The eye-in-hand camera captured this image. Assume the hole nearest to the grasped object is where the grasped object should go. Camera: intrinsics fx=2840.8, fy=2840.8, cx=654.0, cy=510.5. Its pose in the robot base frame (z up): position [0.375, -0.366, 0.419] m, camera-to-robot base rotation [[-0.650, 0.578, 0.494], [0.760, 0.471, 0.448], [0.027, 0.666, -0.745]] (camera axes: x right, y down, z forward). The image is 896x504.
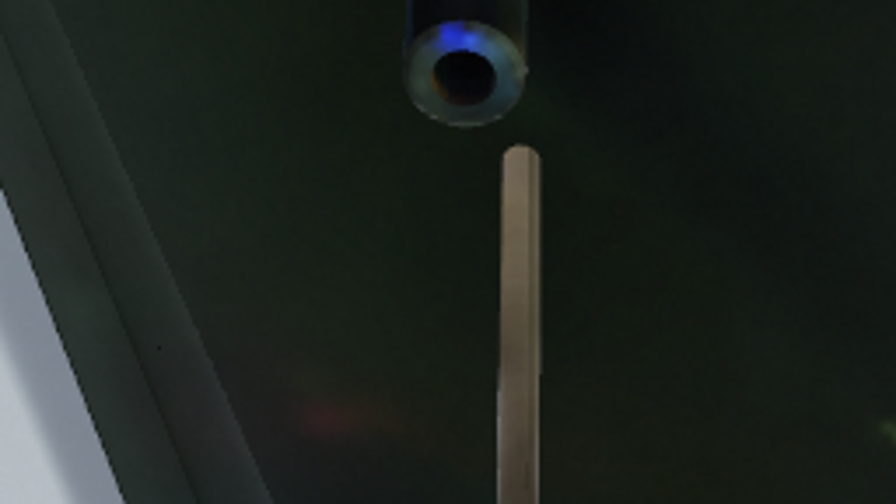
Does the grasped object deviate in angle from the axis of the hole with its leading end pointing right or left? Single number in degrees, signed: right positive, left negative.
0
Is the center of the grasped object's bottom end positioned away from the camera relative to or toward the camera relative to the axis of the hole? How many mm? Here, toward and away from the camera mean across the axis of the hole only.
Away, 0.2 mm
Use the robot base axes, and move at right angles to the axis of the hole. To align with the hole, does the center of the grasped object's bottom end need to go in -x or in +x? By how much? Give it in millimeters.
+x, 1.8 mm
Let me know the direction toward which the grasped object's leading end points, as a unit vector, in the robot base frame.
[-0.06, -0.05, -1.00]
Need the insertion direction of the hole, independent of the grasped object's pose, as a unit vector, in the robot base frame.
[0.00, 0.00, -1.00]
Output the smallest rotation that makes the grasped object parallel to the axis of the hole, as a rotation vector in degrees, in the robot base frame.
[3, -3, 0]
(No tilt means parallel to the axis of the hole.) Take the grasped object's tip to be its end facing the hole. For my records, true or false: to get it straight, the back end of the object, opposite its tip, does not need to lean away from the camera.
True
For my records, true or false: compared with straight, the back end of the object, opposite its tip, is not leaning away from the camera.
False
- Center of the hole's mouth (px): (463, 78)
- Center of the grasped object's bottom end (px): (521, 157)
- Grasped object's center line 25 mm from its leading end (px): (517, 492)
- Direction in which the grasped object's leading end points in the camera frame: [-0.03, -0.72, 0.69]
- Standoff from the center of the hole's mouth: 7.2 mm
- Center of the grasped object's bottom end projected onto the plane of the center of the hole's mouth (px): (522, 82)
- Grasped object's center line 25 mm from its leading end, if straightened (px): (517, 463)
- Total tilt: 4 degrees
